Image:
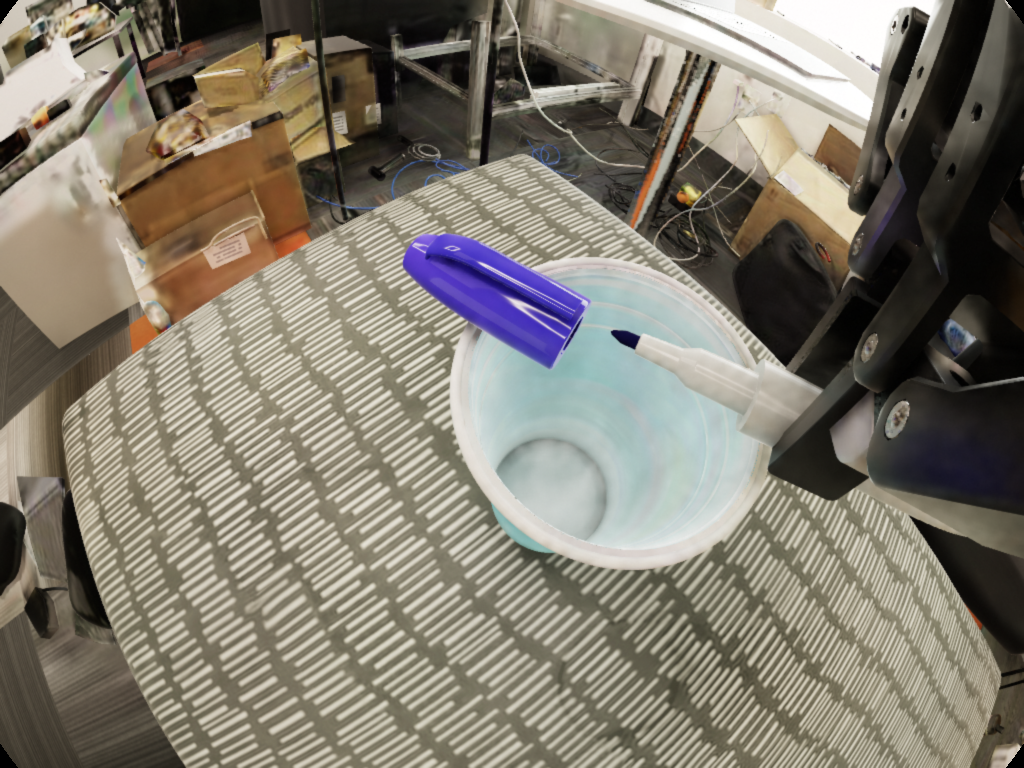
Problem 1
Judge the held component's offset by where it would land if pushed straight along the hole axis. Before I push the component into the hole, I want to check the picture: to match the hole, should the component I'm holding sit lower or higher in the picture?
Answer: lower
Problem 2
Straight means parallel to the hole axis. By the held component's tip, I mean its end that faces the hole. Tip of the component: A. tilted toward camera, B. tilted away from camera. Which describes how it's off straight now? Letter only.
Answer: B
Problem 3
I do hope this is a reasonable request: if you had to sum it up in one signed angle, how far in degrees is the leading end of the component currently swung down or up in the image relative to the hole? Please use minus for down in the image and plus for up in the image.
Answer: -6.6°
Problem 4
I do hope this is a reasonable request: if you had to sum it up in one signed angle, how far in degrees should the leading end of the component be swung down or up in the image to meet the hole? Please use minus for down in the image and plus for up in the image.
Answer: +6.6°
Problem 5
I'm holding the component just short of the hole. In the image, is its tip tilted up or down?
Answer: Down
